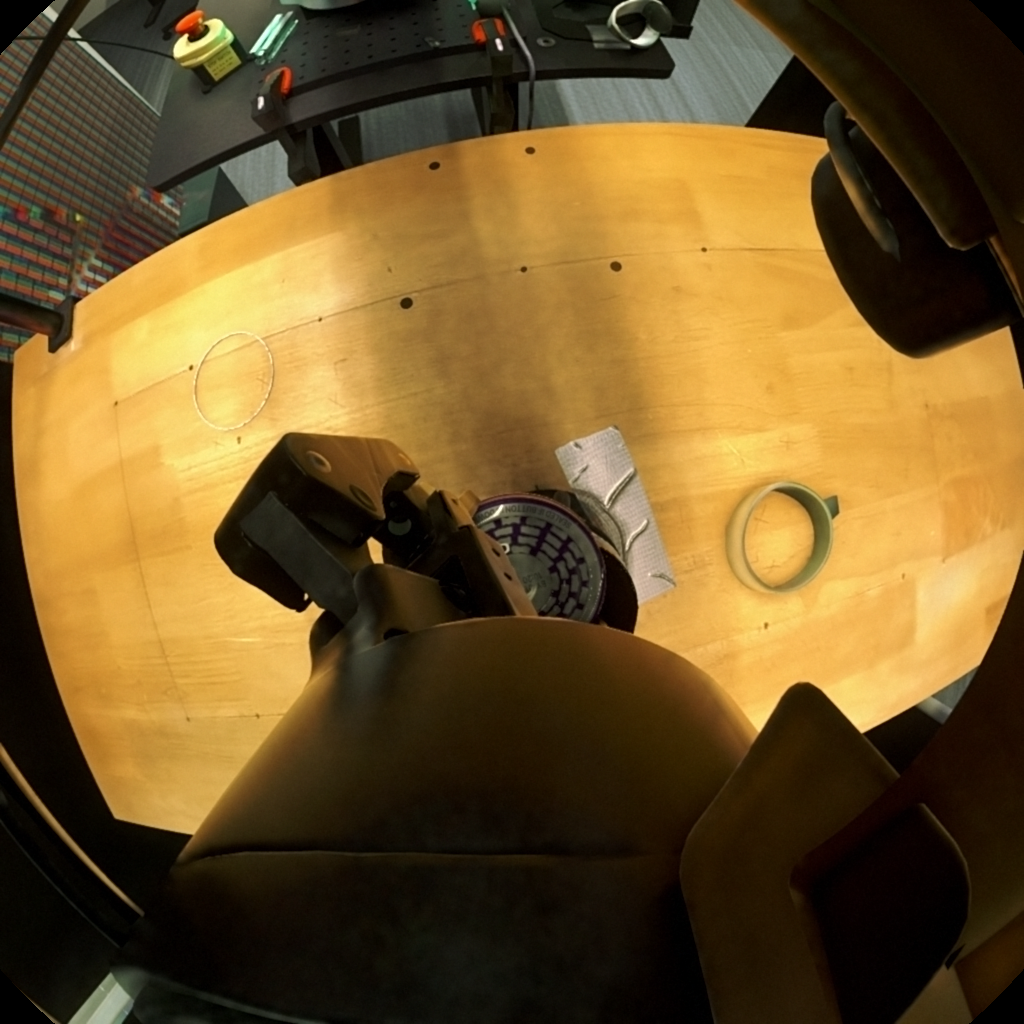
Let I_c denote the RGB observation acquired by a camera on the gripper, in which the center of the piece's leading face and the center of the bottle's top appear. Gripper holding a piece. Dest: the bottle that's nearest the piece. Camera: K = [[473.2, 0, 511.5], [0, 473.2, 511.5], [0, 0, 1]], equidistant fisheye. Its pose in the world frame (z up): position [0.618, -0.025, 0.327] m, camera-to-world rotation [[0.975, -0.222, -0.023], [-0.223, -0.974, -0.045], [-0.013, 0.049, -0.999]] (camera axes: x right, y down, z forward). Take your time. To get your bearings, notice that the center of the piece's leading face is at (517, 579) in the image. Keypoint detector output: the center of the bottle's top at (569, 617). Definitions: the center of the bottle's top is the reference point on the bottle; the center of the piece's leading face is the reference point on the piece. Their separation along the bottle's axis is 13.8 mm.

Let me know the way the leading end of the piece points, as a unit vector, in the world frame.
[-0.01, 0.11, -0.99]
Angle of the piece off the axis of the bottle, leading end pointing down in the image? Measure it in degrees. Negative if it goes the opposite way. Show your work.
Leading end at (517, 579)
10 mm back along its center line: (518, 587)
If it were straight, that would be at (517, 584)
The difference has a component of 2.8 px down in the image
At about 2.68 px/mm, that's 2.8 / 2.68 = 1.0 mm
Its back end leans asin(1.0 / 10) = 6° that way, so its leading end points up in the image
Final answer: -6
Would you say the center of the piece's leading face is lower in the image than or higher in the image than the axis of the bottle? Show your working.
Leading end at (517, 579), bottle at (569, 617)
Gap along the axis ≈ 13.8 mm
Pushed straight on, it lands at (517, 573)
Its miss has a component of 44.4 px up in the image
Scale that way ≈ 2.33 px/mm
Offset = 44.4 / 2.33 = 19.1 mm
Final answer: higher
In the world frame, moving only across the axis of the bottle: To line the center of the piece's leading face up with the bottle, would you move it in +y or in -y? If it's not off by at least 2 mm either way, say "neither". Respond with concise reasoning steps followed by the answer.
Move right ≈ 21.8 mm, along [0.97, -0.22, 0.00]
Move down in the image ≈ 19.1 mm, along [-0.22, -0.97, 0.00]
y: 21.8 × -0.22 + 19.1 × -0.97 = -23.3 mm
Final answer: -y
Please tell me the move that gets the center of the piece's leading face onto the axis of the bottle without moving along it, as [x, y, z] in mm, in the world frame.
[17.0, -23.4, 0.0]
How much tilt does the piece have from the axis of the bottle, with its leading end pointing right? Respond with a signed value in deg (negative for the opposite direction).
-2
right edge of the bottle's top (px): (638, 615)
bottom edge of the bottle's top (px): (567, 683)
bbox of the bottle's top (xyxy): [498, 547, 638, 681]
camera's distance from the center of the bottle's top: 20.1 cm
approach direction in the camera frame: [0.01, -0.05, 1.00]
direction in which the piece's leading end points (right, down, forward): [-0.02, -0.15, 0.99]
